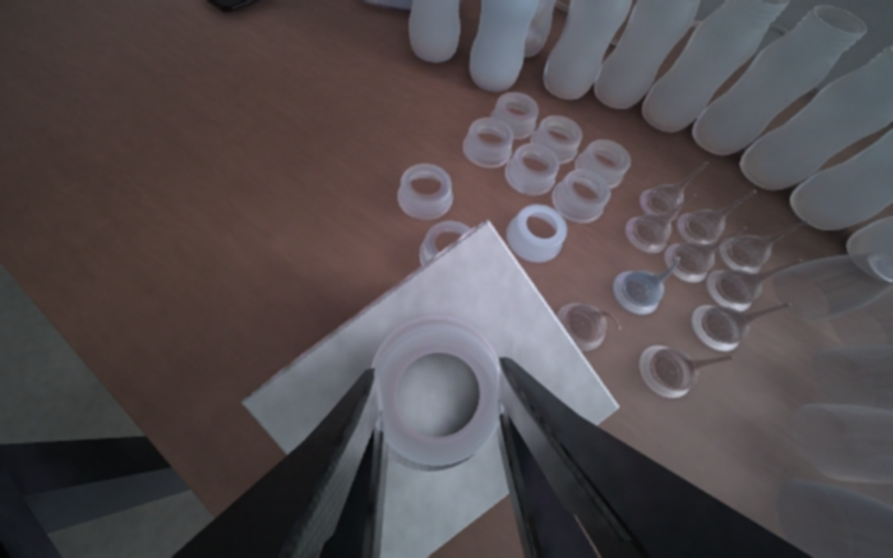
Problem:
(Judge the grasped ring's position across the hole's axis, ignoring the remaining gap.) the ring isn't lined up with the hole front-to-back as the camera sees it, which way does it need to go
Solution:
back, away from the camera
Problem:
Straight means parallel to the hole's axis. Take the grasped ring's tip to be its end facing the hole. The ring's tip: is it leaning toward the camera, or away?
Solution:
away
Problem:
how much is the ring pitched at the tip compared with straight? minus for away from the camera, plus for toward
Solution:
-8°
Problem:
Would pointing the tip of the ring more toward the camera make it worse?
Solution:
No
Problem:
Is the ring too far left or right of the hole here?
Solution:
right
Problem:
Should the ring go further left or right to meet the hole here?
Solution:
left
